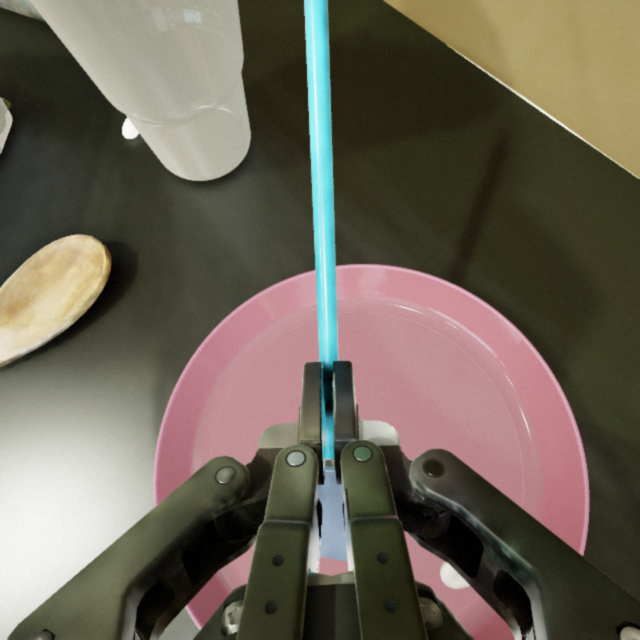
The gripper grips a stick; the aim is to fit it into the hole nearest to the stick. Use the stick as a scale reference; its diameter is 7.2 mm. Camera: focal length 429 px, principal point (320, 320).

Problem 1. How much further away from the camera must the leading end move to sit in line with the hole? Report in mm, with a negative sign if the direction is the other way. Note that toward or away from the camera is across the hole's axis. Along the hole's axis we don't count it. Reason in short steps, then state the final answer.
Leading end at (332, 455), hole at (332, 462)
Gap along the axis ≈ 2.0 mm
Pushed straight in, it lands at (332, 460)
Its miss has a component of 2.8 px away from the camera
Scale that way ≈ 0.91 px/mm
Offset = 2.8 / 0.91 = 3.1 mm
Answer: -3.1
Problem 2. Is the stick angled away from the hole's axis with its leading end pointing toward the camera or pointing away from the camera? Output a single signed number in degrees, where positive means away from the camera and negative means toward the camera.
13
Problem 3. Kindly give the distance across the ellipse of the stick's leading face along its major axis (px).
18 px
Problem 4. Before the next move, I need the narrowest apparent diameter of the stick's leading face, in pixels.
10 px
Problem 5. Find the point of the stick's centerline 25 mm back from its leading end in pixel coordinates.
(330, 396)
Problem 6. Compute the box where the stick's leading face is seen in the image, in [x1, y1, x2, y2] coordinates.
[323, 450, 341, 460]
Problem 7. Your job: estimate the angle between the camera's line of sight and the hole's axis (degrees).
70°
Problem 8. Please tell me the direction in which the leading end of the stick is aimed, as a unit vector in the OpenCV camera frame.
[0.04, 0.97, 0.25]
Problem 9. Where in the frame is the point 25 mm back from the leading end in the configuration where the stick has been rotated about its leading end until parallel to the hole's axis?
(330, 392)
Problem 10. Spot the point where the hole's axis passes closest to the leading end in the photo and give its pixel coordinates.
(332, 457)
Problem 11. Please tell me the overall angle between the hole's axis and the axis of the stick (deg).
13°
